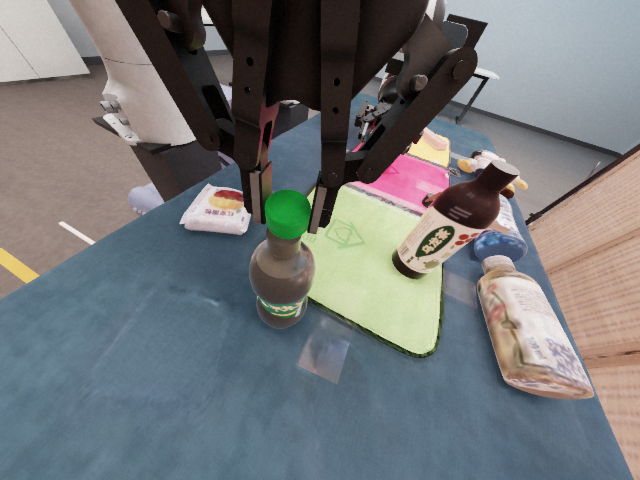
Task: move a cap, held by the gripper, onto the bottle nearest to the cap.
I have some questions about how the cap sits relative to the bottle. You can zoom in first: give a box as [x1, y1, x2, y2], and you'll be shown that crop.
[230, 190, 330, 290]
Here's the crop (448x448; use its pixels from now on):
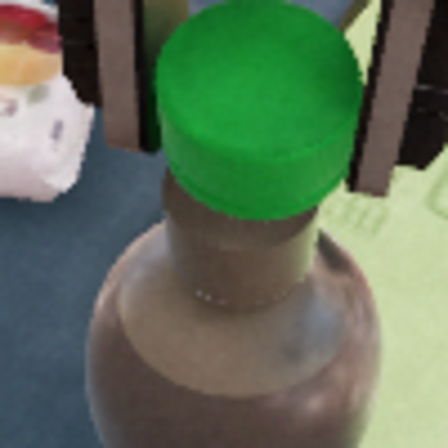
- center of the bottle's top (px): (243, 188)
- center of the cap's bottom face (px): (261, 138)
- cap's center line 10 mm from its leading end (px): (261, 102)
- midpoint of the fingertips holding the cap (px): (264, 108)
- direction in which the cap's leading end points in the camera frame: [-0.14, 0.46, 0.88]
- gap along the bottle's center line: 6.9 mm
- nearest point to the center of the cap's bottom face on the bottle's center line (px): (244, 159)
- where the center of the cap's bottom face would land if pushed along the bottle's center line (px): (260, 166)
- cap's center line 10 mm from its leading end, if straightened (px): (263, 92)
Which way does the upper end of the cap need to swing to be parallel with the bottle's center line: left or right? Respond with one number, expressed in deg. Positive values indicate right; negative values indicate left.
2
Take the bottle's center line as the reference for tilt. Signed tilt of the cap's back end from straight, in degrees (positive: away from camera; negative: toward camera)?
-11°
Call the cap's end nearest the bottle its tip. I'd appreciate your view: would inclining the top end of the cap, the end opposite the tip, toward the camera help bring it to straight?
No
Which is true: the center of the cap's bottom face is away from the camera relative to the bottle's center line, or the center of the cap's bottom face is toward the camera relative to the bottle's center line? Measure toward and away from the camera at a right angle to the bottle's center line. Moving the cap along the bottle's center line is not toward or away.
away
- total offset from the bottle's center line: 5.5 mm
